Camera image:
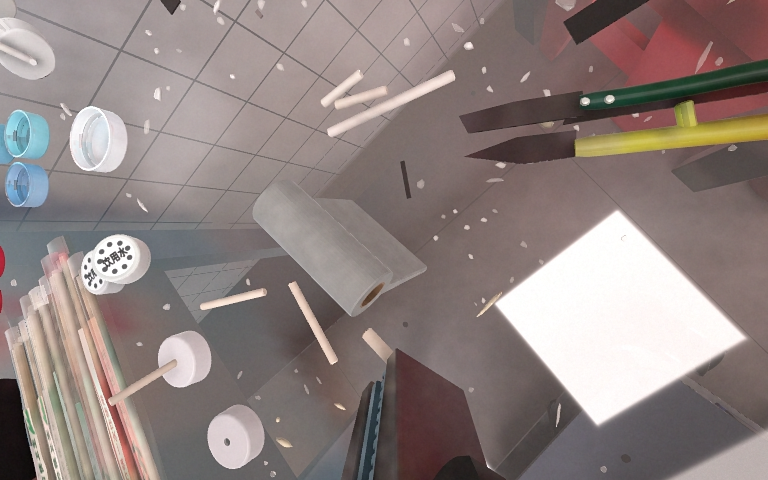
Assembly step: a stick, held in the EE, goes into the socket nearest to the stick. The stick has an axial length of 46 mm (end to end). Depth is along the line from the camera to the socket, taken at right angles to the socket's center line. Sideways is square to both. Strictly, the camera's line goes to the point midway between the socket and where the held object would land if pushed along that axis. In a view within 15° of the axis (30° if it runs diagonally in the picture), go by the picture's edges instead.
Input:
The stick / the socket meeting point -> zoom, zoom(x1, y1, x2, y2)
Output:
zoom(300, 240, 430, 370)
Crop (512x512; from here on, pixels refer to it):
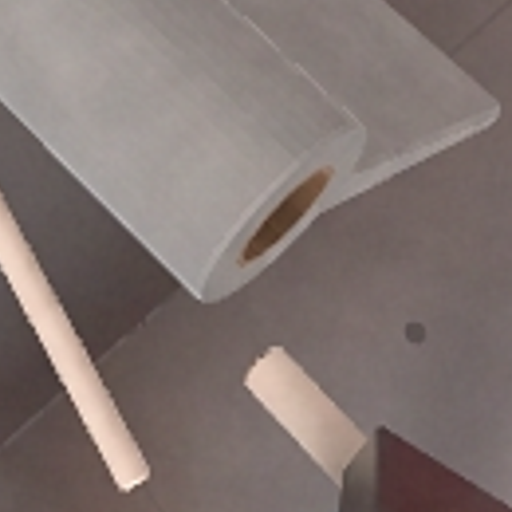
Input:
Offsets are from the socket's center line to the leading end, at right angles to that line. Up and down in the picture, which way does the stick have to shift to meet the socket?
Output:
Up
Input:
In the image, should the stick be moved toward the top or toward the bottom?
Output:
Top
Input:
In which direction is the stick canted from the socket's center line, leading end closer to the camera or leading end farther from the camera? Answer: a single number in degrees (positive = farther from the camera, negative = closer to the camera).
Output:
8.3
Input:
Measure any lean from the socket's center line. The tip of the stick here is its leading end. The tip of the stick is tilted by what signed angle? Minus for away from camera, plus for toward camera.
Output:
-8.3°
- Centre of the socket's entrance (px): (286, 216)
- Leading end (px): (260, 362)
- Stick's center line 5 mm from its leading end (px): (301, 406)
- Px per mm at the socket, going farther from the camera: 2.5
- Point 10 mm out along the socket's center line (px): (373, 299)
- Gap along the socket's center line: 6.5 mm
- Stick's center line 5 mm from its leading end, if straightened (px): (303, 406)
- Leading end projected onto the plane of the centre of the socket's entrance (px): (205, 307)
